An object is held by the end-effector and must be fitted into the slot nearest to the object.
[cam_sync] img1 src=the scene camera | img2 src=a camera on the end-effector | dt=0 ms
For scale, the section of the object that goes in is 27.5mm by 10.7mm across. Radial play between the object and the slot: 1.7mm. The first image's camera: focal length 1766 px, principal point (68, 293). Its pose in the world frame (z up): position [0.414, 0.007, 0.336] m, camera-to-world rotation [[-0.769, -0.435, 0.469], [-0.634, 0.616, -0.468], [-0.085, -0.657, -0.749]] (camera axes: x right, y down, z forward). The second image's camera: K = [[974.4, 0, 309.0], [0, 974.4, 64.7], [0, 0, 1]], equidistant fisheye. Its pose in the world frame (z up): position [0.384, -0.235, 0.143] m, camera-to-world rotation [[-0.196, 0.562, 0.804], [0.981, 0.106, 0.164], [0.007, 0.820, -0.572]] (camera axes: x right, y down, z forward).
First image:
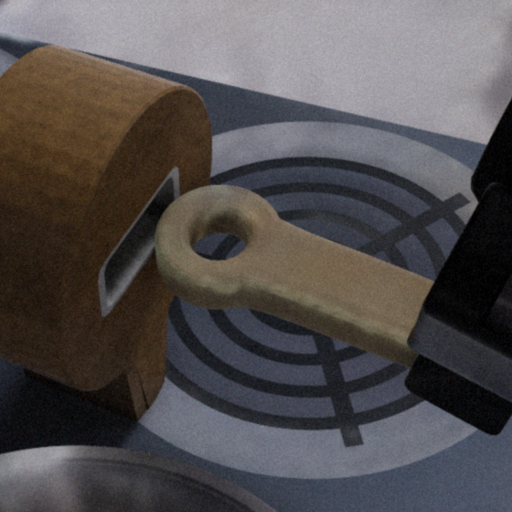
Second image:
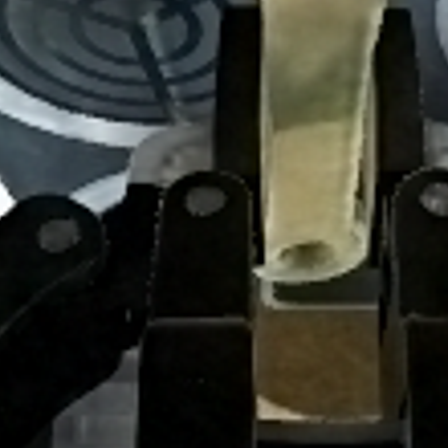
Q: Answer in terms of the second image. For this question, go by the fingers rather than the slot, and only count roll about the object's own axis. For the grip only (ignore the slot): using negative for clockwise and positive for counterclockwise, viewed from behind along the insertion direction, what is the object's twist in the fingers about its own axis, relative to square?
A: 7°
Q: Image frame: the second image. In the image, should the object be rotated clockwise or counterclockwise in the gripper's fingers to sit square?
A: clockwise
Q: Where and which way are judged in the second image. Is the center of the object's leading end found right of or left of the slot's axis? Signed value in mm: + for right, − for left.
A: -9
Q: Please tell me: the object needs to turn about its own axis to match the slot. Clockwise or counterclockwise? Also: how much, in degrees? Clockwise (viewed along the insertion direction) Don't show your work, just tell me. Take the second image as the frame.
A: Clockwise, 7°
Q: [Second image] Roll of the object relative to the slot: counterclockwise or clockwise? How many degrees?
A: Counterclockwise, 7°
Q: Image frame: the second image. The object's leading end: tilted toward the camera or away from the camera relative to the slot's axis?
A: Toward
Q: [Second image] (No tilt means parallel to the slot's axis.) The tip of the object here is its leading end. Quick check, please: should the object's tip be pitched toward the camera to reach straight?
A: No
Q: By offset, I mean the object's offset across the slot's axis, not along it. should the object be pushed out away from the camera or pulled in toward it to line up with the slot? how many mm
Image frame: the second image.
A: pulled in toward the camera, 1 mm
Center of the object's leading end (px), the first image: (162, 223)
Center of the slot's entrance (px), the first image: (140, 241)
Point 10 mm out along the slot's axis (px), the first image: (182, 256)
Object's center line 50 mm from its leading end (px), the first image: (374, 309)
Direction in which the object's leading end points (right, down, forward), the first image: [-0.86, -0.37, 0.34]
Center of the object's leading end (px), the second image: (303, 265)
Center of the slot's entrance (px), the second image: (340, 275)
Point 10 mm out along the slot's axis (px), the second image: (343, 258)
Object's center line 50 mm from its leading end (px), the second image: (311, 142)
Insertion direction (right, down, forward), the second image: [-0.03, 0.57, 0.82]
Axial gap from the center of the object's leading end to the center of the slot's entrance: 1 mm
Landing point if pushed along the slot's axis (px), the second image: (303, 266)
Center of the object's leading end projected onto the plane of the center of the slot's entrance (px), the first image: (159, 222)
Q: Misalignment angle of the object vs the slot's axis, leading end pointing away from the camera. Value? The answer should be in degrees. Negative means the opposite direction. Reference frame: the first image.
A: -3
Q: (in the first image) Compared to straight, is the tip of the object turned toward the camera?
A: Yes
